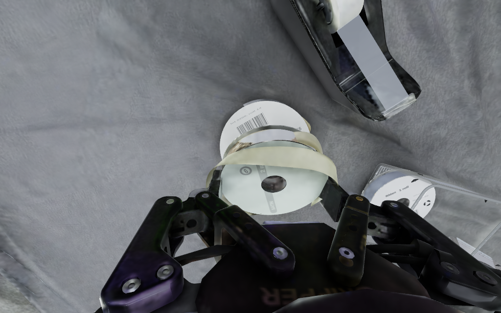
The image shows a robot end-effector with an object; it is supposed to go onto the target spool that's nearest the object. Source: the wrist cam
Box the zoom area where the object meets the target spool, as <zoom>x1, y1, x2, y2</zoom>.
<zoom>150, 70, 340, 260</zoom>
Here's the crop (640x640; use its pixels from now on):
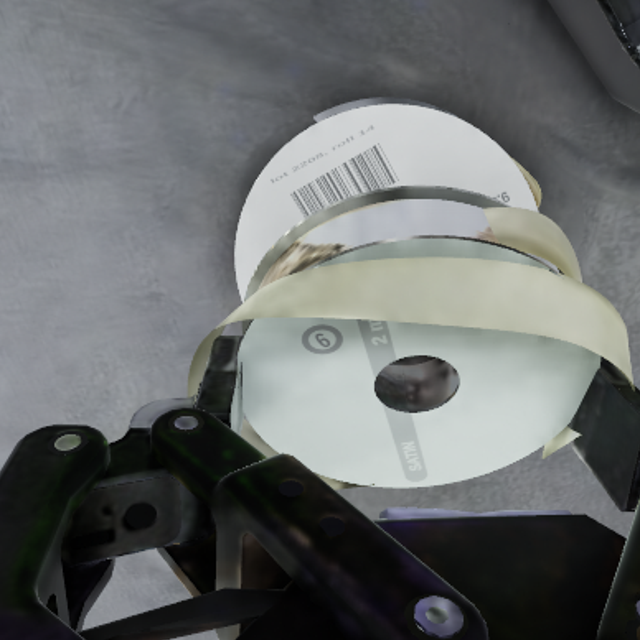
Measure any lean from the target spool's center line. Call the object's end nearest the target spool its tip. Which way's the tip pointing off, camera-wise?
Toward the camera.
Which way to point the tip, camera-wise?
Away from the camera.
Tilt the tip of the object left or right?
Left
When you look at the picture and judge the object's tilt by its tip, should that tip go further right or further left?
The tip should go further left.
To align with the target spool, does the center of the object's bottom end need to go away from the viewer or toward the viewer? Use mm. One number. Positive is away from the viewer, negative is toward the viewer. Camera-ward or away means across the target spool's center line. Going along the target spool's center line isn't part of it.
-0.2
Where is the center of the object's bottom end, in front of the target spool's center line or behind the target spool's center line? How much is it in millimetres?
behind, 0.2 mm
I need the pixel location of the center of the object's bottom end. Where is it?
(407, 326)
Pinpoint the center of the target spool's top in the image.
(389, 265)
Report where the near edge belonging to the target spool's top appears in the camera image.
(338, 113)
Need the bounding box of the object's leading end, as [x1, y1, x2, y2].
[242, 185, 572, 428]
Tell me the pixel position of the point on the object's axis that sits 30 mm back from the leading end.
(421, 420)
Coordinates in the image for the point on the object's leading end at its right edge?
(573, 285)
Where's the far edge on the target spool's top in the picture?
(432, 393)
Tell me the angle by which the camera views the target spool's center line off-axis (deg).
20.4°
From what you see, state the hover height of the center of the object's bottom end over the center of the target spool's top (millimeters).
45.9 mm
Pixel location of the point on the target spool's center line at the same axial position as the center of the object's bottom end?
(410, 325)
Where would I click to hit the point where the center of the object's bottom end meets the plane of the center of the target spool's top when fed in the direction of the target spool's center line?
(387, 266)
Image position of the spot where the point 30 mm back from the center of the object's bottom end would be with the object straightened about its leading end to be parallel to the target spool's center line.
(426, 386)
